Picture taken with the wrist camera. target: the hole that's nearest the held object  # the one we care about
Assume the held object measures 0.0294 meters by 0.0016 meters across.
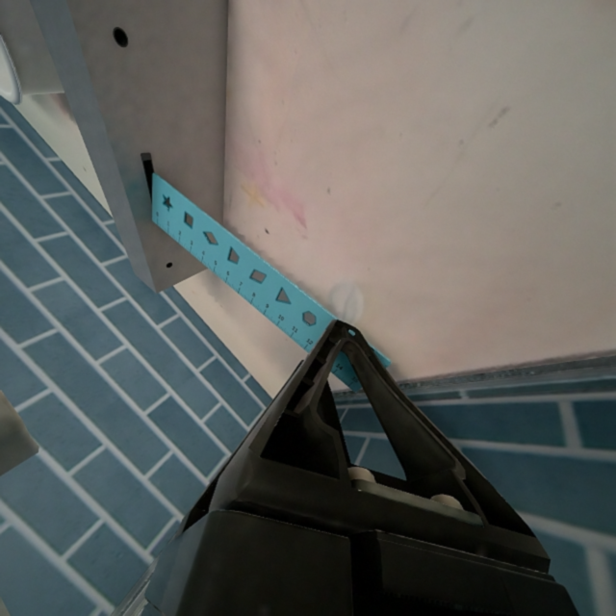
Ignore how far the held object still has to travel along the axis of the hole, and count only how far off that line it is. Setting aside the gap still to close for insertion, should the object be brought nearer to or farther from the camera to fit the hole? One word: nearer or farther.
nearer

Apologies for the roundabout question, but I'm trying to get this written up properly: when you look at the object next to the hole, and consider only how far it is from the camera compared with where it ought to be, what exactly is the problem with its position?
It's too far from the camera

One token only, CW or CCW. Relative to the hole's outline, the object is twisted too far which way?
CW

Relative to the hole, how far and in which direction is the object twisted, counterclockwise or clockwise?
It's twisted 12° clockwise.

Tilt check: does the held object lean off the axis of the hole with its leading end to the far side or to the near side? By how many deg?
1° to the near side

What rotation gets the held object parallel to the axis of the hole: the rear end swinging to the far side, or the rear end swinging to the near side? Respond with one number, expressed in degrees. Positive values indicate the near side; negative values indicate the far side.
1

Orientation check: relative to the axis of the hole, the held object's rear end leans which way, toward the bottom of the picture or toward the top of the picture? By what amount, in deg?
1° down
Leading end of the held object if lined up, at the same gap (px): [154, 191]
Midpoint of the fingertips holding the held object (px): [326, 343]
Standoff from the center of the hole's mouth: 1.5 mm
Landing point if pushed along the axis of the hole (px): [151, 196]

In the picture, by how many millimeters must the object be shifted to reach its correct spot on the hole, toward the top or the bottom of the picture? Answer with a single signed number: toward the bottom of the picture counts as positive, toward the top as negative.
-3.8 mm

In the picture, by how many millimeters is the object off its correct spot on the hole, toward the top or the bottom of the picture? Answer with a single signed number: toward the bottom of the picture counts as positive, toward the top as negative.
+3.8 mm
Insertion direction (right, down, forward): [-0.77, -0.61, 0.17]
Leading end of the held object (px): [153, 198]
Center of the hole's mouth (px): [153, 189]
